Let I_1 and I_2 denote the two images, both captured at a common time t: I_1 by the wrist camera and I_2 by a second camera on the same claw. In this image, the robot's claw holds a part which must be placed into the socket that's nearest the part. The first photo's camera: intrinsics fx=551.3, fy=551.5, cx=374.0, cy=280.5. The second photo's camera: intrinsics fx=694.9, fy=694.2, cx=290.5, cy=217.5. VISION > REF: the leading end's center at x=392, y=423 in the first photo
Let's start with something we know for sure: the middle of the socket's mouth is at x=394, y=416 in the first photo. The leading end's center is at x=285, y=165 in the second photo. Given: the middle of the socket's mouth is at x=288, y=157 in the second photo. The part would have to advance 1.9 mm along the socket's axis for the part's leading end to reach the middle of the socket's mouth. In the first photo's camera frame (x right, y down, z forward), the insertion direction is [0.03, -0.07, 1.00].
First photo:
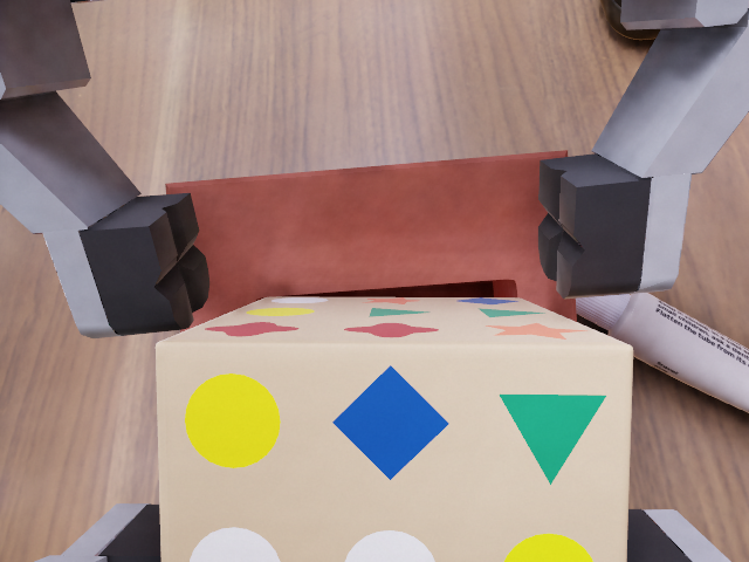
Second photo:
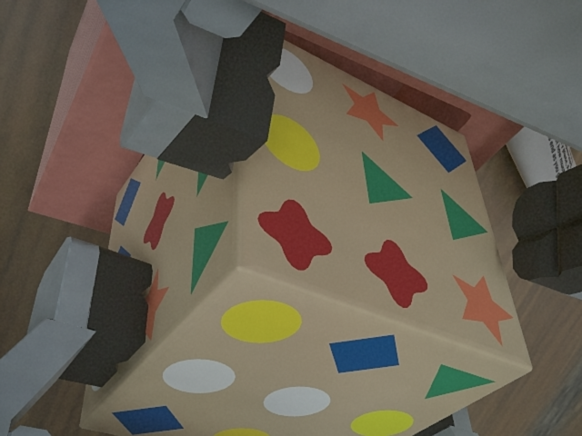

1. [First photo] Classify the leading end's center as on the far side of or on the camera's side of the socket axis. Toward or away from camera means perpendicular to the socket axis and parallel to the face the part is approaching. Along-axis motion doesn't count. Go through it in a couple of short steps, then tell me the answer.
The first photo: leading end at x=392, y=423, socket at x=394, y=416
The second photo: leading end at x=285, y=165, socket at x=288, y=157
Let g be the gap along the axis, d the offset away from the first photo's camera, and s the offset to the right in the first photo
s ≈ -0.4 mm
In the first photo it looks 1.3 mm out along the axis: 0.31 g + 0.95 d + 0.01 s = 1.3
In the second photo it looks 1.6 mm out along the axis: 0.71 g + 0.57 d + 0.41 s = 1.6
Solving: g = 1.9 mm, d = 0.8 mm
So: far side
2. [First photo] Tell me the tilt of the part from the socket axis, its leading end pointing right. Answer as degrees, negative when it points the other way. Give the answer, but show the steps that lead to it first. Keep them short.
Leading end at x=392, y=423
50 mm back along its center line: x=390, y=547
If it were straight, that would be at x=391, y=548
The difference has a component of 1.2 px left
At about 7.64 px/mm, that's 1.2 / 7.64 = 0.2 mm
Its back end leans asin(0.2 / 50) = 0° that way
So: 0
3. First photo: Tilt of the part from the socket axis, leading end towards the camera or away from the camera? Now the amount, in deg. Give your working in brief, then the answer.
Leading end at x=392, y=423
50 mm back along its center line: x=390, y=547
If it were straight, that would be at x=391, y=548
The difference has a component of 1.3 px towards the camera
At about 7.36 px/mm, that's 1.3 / 7.36 = 0.2 mm
Its back end leans asin(0.2 / 50) = 0° that way
So: 0°
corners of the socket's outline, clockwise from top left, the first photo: x=254, y=297, x=516, y=278, x=531, y=534, x=277, y=548
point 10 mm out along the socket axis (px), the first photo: x=394, y=432
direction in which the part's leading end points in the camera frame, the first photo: [0.04, -0.07, 1.00]
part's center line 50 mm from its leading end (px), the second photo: x=295, y=367
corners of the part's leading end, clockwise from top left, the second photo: x=240, y=13, x=466, y=134, x=315, y=267, x=115, y=193
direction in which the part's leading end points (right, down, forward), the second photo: [-0.04, -0.76, 0.64]
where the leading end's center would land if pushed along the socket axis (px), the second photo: x=284, y=159
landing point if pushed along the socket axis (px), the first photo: x=392, y=420
